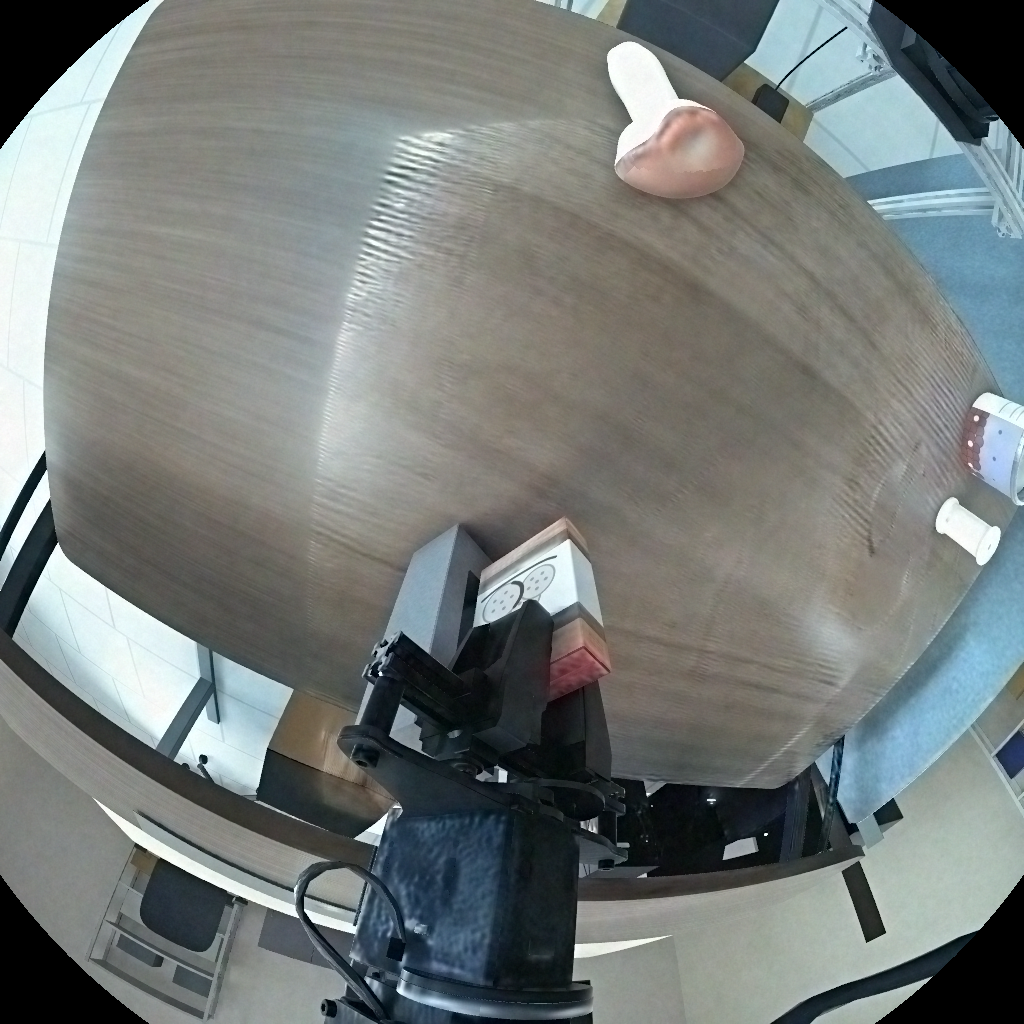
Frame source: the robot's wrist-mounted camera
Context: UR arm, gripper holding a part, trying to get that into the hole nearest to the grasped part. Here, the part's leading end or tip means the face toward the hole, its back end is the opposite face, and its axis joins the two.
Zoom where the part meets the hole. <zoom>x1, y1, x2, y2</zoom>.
<zoom>360, 520, 670, 830</zoom>
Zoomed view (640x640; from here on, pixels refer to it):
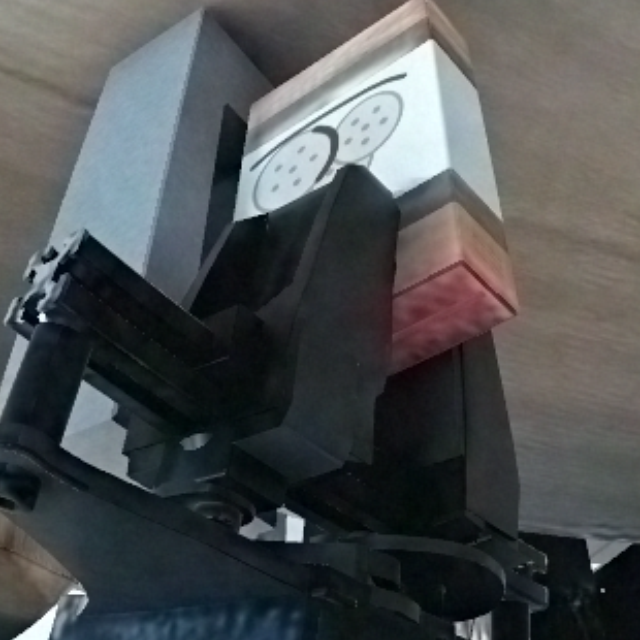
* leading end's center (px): (259, 243)
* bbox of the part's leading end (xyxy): [206, 101, 295, 427]
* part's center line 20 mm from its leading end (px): (342, 196)
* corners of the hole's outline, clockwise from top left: (224, 99), (270, 149), (251, 425), (183, 373)
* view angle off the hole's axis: 62°
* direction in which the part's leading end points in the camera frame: [-0.78, 0.54, 0.32]
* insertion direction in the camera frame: [-0.81, 0.52, 0.26]
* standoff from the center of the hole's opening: 4.0 mm
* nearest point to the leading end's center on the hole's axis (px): (251, 232)
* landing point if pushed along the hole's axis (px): (242, 252)
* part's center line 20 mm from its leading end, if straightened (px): (346, 197)
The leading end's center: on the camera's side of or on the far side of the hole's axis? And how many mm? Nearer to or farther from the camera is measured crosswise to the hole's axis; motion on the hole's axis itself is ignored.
0.4 mm to the far side
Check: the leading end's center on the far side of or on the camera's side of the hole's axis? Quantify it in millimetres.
0.4 mm to the far side
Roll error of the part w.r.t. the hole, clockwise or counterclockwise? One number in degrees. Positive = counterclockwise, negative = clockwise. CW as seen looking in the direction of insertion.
0
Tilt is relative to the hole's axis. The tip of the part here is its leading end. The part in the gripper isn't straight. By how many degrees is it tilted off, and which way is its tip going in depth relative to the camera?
4°, tip away from the camera
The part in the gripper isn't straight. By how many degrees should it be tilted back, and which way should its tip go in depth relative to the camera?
4°, tip toward the camera
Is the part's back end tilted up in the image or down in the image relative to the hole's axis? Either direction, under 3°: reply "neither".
neither
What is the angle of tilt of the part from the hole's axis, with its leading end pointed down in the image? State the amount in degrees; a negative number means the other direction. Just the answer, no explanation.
1
